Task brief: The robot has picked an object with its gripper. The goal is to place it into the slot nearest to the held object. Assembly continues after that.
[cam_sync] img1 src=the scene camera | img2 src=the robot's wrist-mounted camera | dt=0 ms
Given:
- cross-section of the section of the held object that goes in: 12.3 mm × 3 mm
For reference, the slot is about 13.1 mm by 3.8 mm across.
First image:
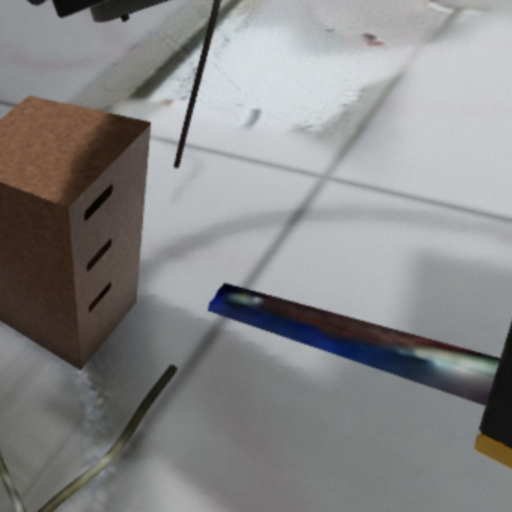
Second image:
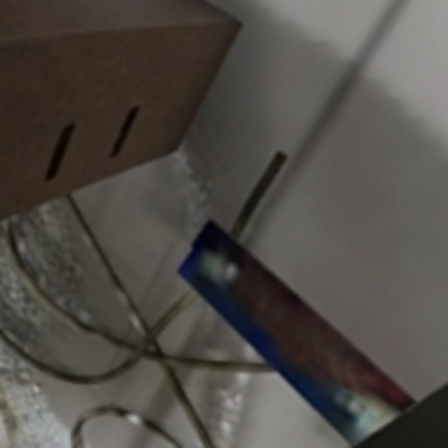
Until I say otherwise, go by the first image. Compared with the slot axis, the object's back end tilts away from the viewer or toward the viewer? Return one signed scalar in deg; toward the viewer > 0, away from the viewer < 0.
7
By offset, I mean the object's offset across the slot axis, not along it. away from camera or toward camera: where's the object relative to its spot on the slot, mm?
away from camera, 1.2 mm
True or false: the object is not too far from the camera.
False
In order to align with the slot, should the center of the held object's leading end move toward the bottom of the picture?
yes
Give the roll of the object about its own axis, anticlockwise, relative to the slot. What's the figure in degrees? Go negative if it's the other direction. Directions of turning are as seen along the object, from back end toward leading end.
-15
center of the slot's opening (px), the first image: (99, 255)
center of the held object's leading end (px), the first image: (215, 296)
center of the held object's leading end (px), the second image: (194, 245)
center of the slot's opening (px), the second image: (59, 152)
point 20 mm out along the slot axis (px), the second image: (137, 214)
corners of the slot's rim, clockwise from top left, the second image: (63, 125), (76, 121), (55, 178), (42, 183)
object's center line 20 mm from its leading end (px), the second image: (277, 323)
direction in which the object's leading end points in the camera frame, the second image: [-0.70, -0.67, 0.26]
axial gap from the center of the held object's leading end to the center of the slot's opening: 32.1 mm
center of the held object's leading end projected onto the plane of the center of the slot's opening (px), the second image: (62, 142)
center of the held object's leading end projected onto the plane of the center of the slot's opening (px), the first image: (103, 249)
